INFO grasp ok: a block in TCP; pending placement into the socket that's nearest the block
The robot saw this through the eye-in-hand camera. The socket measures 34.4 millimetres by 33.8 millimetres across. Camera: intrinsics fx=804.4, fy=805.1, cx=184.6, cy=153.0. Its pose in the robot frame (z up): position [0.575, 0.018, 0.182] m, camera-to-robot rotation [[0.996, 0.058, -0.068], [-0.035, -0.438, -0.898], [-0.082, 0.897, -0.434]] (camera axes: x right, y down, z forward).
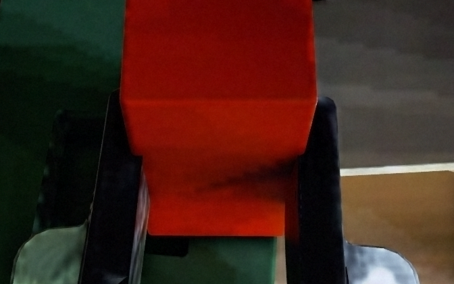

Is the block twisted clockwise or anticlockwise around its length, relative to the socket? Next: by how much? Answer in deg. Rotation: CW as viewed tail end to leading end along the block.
4.6 deg anticlockwise

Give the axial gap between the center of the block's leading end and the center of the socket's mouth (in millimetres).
3.0

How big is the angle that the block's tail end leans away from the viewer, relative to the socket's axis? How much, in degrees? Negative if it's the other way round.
-1.1

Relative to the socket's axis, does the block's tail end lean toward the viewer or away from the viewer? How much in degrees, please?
1.1 deg toward

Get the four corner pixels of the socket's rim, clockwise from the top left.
[56, 107], [201, 118], [187, 257], [29, 243]

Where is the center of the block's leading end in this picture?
[216, 175]

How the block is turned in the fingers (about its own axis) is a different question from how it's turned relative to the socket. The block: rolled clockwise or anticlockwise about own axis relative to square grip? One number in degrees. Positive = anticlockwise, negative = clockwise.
2.8

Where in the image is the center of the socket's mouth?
[118, 178]

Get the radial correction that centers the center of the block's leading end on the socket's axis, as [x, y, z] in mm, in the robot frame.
[-21.8, 0.0, 0.9]

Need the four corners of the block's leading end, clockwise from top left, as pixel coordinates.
[152, 117], [280, 117], [285, 237], [147, 236]

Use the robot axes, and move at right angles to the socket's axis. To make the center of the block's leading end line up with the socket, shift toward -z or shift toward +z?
+z

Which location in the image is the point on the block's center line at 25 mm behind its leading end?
[217, 123]

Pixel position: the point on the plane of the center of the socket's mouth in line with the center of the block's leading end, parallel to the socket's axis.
[216, 180]

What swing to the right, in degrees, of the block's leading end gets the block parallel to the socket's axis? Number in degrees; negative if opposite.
0.2

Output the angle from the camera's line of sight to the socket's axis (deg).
25.1

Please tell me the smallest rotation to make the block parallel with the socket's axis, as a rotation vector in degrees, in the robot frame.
[-1, 0, 0]

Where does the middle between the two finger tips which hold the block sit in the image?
[221, 116]

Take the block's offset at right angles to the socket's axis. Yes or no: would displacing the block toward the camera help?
No

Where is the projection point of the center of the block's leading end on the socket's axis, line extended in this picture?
[117, 173]

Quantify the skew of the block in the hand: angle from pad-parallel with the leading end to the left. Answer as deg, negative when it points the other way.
0.0

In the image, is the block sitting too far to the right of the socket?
Yes
